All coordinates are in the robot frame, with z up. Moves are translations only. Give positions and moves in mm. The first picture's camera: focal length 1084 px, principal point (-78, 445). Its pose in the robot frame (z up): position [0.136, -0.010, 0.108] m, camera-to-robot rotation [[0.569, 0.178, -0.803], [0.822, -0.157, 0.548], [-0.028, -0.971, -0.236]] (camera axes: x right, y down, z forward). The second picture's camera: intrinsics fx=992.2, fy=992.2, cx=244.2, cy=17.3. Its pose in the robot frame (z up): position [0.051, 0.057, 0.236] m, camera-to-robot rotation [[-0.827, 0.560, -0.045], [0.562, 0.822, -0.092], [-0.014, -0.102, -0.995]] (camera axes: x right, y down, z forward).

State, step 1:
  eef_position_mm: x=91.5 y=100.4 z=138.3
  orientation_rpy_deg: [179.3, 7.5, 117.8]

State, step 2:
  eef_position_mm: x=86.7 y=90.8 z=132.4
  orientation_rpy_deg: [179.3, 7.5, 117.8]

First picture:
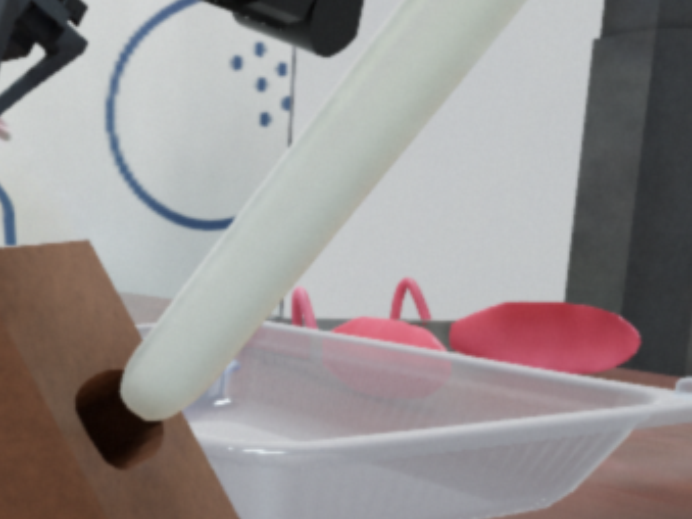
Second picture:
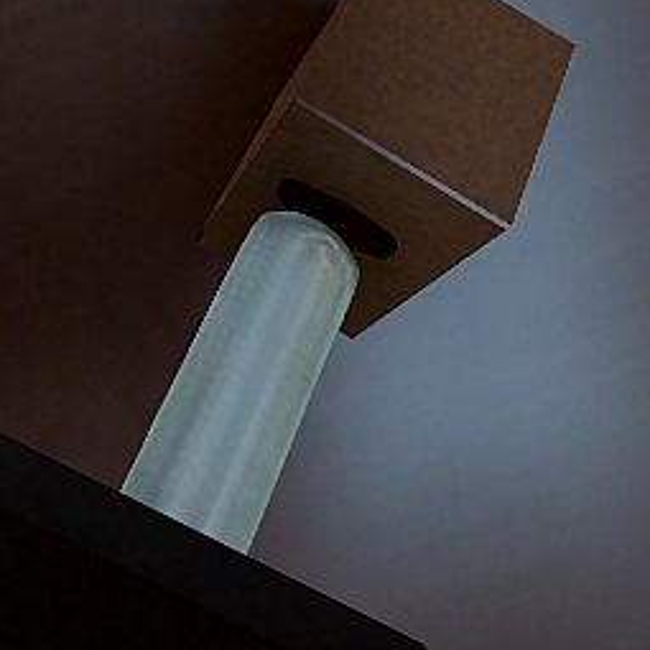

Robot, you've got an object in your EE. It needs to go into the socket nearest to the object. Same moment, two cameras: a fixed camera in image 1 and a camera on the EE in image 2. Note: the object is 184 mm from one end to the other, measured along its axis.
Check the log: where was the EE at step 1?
x=91.5 y=100.4 z=138.3
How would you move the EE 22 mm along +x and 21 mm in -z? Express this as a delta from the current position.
x=22.0 y=0.0 z=-21.0
